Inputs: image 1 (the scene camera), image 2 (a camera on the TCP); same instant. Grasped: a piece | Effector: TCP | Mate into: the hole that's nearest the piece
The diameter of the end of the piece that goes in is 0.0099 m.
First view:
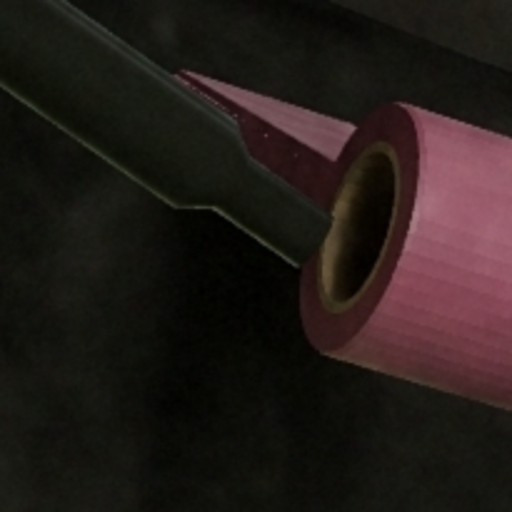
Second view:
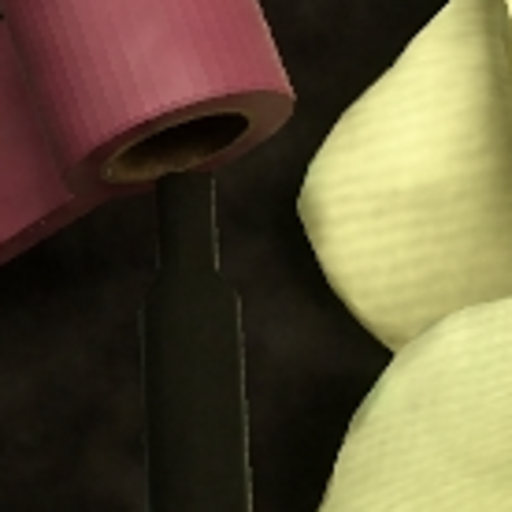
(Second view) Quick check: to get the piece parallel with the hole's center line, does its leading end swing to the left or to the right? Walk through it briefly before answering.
Leading end at (183, 182)
30 mm back along its center line: (196, 463)
If it were straight, that would be at (284, 456)
The difference has a component of 84.4 px to the left
At about 10.27 px/mm, that's 84.4 / 10.27 = 8.2 mm
Its tail end leans asin(8.2 / 30) = 16° that way, so its leading end points to the right
Final answer: Left
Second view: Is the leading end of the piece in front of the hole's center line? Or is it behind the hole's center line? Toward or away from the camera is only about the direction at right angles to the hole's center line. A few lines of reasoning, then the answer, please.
The second view: leading end at (183, 182), hole at (178, 147)
The first view: leading end at (314, 240), hole at (358, 227)
Let g be the gap along the axis, d the offset away from the second view's camera, and s the offset to the right in the second view
s ≈ -0.8 mm
In the second view it looks 3.6 mm out along the axis: 0.96 g + 0.29 d = 3.6
In the first view it looks 2.5 mm across the axis (down is positive): 0.75 d + 0.66 s = 2.5
Solving: g = 2.5 mm, d = 4.0 mm
Final answer: Behind
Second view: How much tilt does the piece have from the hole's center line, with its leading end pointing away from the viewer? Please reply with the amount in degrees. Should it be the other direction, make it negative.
9
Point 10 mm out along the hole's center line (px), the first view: (263, 197)
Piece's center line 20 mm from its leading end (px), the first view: (145, 121)
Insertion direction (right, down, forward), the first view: [0.90, 0.30, 0.31]
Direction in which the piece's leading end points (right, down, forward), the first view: [0.80, 0.57, 0.19]
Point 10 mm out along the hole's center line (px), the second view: (212, 237)
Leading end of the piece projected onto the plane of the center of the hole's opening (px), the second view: (175, 160)
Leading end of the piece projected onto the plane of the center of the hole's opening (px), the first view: (338, 248)
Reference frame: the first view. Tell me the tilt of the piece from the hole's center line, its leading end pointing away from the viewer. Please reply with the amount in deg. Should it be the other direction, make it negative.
-6
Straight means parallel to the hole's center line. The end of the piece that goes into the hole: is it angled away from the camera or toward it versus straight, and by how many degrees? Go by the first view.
Toward the camera, 6°
